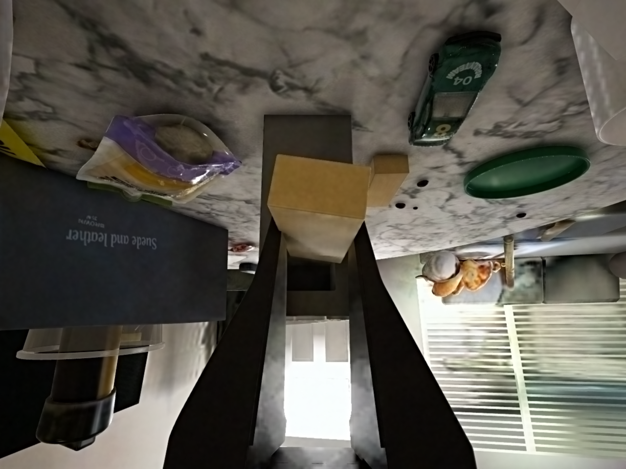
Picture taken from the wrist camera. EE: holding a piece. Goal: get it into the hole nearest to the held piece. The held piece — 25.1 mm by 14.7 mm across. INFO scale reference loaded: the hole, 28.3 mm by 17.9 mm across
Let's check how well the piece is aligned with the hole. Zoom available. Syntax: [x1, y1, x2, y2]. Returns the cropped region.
[240, 160, 400, 320]
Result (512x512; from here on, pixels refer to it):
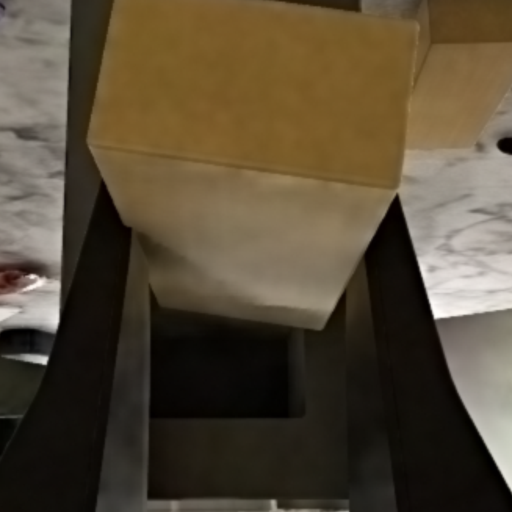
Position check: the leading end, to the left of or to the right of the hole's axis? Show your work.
Leading end at (247, 272), hole at (215, 361)
Gap along the axis ≈ 9.6 mm
Pushed straight in, it lands at (245, 284)
Its miss has a component of 30.4 px to the right
Scale that way ≈ 6.25 px/mm
Offset = 30.4 / 6.25 = 4.9 mm
Answer: right
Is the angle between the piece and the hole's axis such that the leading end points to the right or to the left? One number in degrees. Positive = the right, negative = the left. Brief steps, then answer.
Leading end at (247, 272)
50 mm back along its center line: (251, 172)
If it were straight, that would be at (261, 171)
The difference has a component of 9.5 px to the left
At about 9.66 px/mm, that's 9.5 / 9.66 = 1.0 mm
Its tail end leans asin(1.0 / 50) = 1° that way, so its leading end points to the right
Answer: 1
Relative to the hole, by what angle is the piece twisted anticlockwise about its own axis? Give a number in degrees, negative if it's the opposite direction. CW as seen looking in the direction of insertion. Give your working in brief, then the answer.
Across its leading end, its midline runs from (166, 260) to (329, 284)
Matched to the hole, that would run from (165, 272) to (329, 271)
So it's rolled about 9° clockwise
Answer: -9
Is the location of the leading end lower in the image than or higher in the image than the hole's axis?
higher
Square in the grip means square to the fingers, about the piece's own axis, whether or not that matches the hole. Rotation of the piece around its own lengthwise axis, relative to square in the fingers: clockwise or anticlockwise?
clockwise
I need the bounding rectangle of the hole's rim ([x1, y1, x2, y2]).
[124, 305, 305, 418]
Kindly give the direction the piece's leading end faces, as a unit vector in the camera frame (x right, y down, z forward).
[0.01, 0.24, 0.97]
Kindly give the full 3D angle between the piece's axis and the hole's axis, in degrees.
1
